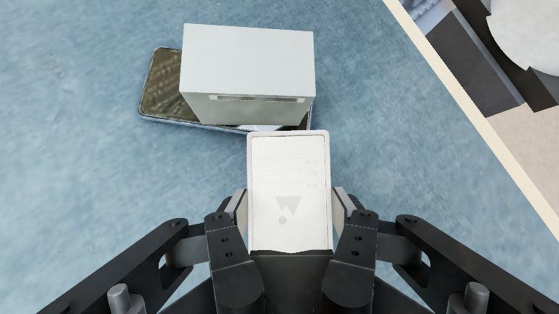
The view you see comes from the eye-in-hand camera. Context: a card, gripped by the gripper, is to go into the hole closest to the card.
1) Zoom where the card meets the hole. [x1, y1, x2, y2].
[160, 60, 400, 300]
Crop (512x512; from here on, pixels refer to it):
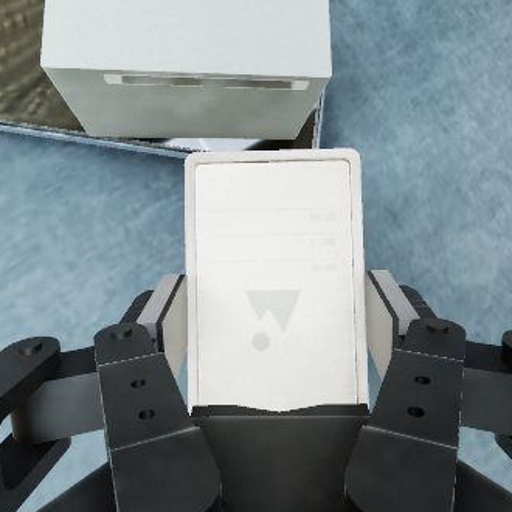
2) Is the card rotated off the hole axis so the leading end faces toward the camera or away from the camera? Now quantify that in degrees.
8° toward
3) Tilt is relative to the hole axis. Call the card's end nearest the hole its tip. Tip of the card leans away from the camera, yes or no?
No
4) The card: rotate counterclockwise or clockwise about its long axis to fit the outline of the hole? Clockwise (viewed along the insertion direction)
clockwise
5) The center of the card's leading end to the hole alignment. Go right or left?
left
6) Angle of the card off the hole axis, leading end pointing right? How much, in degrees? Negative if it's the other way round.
-1
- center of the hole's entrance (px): [208, 82]
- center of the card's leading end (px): [271, 151]
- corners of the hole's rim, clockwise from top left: [118, 75], [295, 81], [292, 89], [121, 83]
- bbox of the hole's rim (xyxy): [118, 75, 295, 89]
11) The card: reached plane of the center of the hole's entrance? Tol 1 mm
no
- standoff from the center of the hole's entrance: 24.2 mm
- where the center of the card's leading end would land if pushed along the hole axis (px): [270, 80]
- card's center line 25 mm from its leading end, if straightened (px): [272, 228]
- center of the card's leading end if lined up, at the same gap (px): [207, 152]
